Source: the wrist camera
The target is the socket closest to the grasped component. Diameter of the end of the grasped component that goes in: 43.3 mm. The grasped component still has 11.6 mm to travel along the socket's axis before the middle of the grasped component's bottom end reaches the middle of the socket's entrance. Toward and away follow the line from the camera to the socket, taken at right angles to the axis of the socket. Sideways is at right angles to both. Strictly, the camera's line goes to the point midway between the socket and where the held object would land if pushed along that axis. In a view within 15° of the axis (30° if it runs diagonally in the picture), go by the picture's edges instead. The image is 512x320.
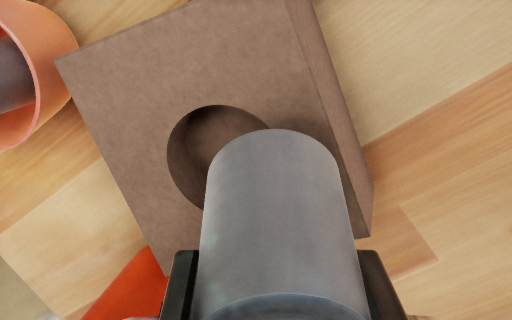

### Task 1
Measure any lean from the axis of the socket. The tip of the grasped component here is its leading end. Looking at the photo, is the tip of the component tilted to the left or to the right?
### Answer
To the left.

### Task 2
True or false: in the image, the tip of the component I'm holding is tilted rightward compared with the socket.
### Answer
False

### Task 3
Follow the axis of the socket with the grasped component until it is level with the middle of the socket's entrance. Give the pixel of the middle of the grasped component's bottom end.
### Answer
(280, 166)

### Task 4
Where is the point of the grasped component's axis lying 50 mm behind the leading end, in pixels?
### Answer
(279, 311)

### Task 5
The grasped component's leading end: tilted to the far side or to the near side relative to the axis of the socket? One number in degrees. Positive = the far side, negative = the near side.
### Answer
-5

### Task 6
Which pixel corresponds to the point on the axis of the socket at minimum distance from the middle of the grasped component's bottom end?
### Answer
(215, 179)

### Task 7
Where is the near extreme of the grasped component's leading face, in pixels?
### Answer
(305, 133)

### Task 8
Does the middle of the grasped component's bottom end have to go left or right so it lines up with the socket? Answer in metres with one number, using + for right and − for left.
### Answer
-0.017

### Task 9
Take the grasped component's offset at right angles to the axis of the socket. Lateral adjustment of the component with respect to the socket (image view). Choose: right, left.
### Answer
Left

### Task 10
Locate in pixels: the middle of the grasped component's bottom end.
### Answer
(273, 182)

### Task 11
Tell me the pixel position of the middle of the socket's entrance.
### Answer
(225, 164)

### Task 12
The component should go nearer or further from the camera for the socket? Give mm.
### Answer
Further, 10 mm.

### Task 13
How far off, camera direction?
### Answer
10 mm too close to the camera.
